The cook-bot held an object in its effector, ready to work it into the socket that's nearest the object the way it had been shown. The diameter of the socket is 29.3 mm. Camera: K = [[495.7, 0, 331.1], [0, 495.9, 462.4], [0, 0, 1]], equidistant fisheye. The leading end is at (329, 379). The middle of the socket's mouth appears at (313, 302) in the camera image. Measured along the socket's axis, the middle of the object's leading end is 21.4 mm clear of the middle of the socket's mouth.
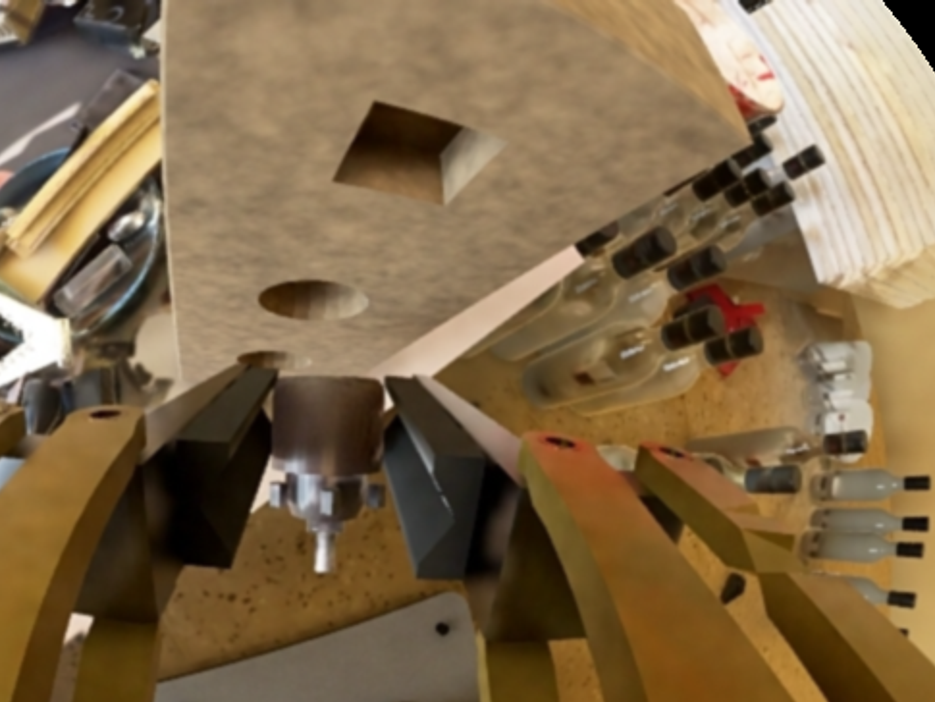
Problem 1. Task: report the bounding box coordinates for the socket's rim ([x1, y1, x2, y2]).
[257, 280, 367, 320]
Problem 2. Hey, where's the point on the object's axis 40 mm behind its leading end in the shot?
(325, 531)
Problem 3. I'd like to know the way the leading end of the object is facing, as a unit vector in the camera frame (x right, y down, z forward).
[0.02, -0.99, -0.10]
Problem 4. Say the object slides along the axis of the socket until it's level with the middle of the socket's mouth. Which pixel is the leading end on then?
(331, 302)
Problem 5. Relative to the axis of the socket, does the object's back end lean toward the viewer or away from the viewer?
Away
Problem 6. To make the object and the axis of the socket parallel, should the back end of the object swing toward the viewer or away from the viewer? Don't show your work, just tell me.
Toward
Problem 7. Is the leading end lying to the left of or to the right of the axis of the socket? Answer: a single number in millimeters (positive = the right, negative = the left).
4.9
